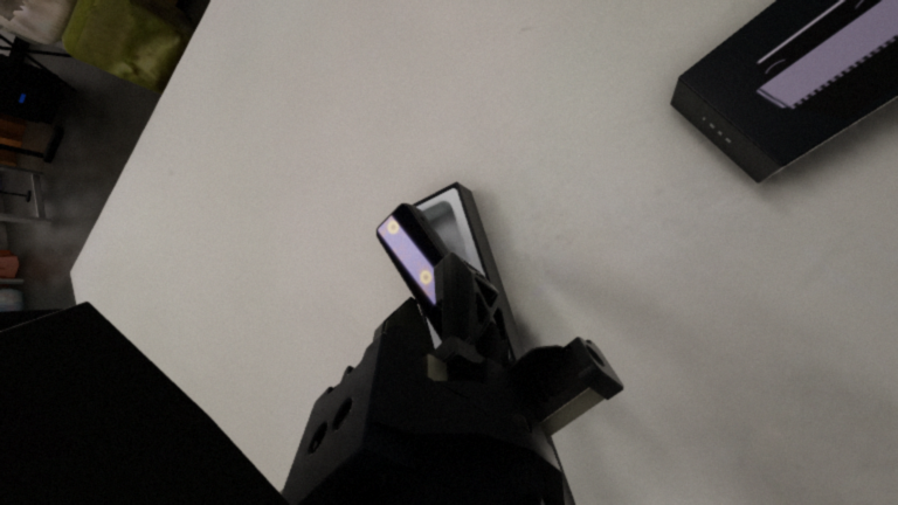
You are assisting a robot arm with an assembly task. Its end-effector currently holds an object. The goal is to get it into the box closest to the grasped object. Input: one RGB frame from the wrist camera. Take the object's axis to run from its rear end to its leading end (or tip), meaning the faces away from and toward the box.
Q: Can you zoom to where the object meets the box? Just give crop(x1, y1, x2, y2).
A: crop(300, 100, 590, 390)
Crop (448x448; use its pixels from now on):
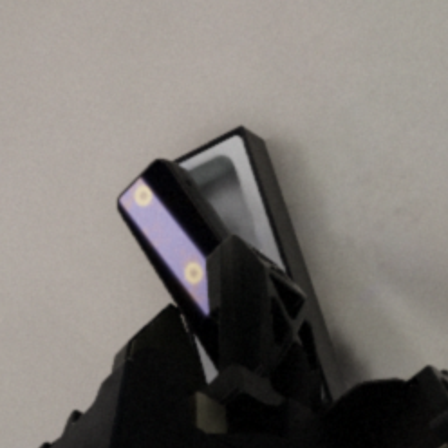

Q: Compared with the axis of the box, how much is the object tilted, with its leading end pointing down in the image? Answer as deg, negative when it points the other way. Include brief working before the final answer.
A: Leading end at (222, 275)
10 mm back along its center line: (209, 277)
If it were straight, that would be at (208, 275)
The difference has a component of 1.7 px down in the image
At about 2.98 px/mm, that's 1.7 / 2.98 = 0.6 mm
Its rear end leans asin(0.6 / 10) = 3° that way, so its leading end points up in the image
Answer: -3

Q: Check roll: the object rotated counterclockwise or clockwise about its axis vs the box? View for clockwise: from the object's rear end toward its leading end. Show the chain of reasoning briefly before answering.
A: Across its leading end, its midline runs from (162, 185) to (292, 380)
Matched to the box, that would run from (187, 166) to (260, 395)
So it's rolled about 18° counterclockwise
Answer: Counterclockwise

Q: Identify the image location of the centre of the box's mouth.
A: (228, 277)

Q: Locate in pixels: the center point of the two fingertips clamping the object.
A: (204, 276)

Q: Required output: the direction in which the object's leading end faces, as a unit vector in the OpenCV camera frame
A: [0.45, 0.03, 0.89]

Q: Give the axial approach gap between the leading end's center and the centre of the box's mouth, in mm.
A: 5.2 mm

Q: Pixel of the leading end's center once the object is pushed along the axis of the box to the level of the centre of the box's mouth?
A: (229, 275)
